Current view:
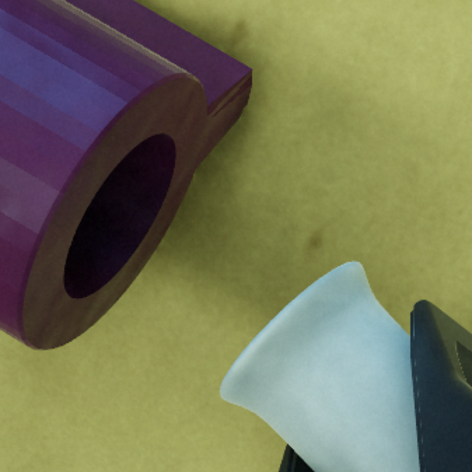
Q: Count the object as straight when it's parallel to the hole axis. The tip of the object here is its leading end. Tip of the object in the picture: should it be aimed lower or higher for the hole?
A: lower

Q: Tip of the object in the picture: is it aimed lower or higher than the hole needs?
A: higher

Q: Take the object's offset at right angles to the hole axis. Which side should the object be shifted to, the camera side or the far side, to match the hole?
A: The far side, 4 mm.

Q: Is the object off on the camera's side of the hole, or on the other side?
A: the camera's side

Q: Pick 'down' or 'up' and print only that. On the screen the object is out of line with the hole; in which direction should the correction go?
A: up

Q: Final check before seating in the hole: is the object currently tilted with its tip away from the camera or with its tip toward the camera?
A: It is tilted with its tip 2.2° away from the camera.
